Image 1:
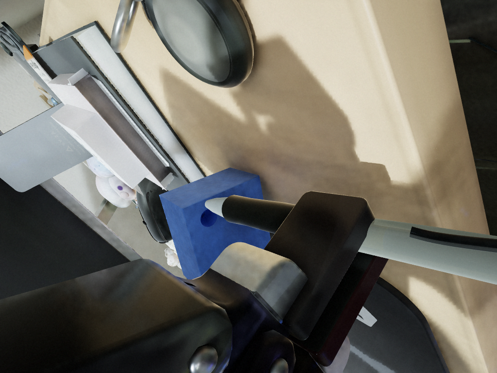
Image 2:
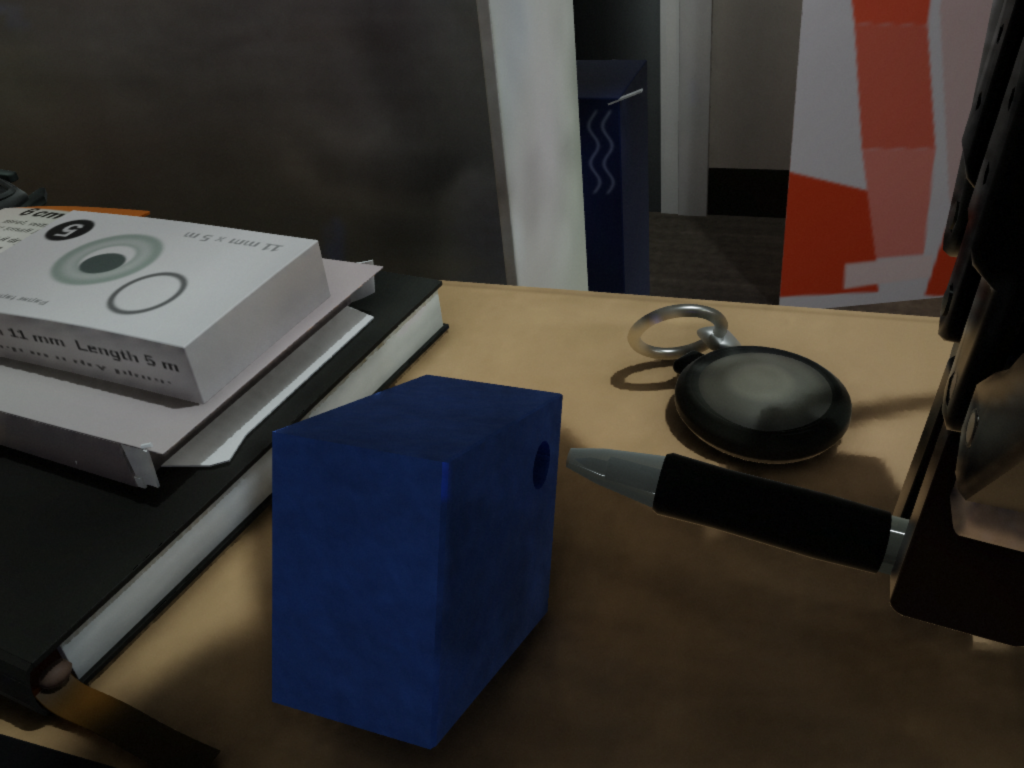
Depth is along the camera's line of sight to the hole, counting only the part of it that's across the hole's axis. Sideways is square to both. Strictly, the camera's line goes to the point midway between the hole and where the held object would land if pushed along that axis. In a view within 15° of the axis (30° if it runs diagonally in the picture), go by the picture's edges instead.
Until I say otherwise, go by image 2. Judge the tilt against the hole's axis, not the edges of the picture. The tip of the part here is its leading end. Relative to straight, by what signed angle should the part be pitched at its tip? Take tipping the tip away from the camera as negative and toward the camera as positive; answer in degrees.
-6.8°

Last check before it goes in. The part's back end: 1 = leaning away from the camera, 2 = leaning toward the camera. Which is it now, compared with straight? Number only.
1

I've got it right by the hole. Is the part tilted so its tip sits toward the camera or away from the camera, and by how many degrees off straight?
Tip toward the camera, 6.8°

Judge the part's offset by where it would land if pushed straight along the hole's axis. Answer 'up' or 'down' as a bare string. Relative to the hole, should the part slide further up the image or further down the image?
down

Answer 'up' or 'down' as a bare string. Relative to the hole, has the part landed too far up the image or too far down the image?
up

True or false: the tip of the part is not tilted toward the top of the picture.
False

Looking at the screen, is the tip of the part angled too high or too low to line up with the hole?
Too high

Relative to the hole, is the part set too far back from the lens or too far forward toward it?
Too far back from the lens, 7 mm.

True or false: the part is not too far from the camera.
False

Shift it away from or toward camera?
Toward
